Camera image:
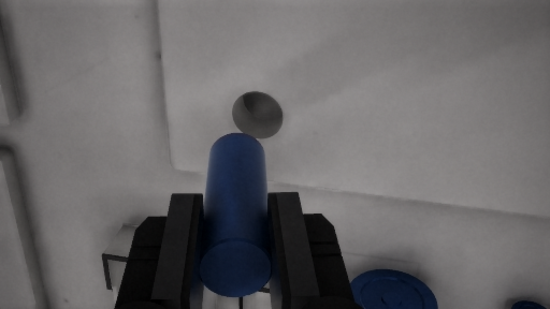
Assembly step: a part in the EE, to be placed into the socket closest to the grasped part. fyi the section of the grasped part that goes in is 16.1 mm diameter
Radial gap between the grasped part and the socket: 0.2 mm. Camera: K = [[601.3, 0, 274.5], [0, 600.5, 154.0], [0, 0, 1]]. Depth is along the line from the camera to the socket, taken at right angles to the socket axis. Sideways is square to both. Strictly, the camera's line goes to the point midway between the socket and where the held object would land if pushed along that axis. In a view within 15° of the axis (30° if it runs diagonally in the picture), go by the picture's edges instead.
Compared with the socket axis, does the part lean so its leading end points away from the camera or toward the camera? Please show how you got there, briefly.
Leading end at (237, 156)
50 mm back along its center line: (238, 268)
If it were straight, that would be at (177, 270)
The difference has a component of 23.9 px toward the camera
At about 3.44 px/mm, that's 23.9 / 3.44 = 6.9 mm
Its tail end leans asin(6.9 / 50) = 8° that way, so its leading end points away from the camera
Answer: Away
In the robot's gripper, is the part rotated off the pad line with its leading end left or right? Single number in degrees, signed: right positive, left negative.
0
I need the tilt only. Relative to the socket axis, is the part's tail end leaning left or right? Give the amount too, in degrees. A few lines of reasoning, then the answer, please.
Leading end at (237, 156)
50 mm back along its center line: (238, 268)
If it were straight, that would be at (177, 270)
The difference has a component of 52.4 px right
At about 4.67 px/mm, that's 52.4 / 4.67 = 11.2 mm
Its tail end leans asin(11.2 / 50) = 13° that way, so its leading end points left
Answer: Right, 13°
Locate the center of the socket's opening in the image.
(257, 115)
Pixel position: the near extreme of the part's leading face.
(248, 133)
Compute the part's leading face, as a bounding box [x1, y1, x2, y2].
[209, 131, 265, 180]
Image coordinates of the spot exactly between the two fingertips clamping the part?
(235, 244)
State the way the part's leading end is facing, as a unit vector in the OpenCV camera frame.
[-0.06, -0.47, 0.88]
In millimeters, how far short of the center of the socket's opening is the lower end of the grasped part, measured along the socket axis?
26.8 mm
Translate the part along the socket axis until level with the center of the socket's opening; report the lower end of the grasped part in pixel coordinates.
(258, 116)
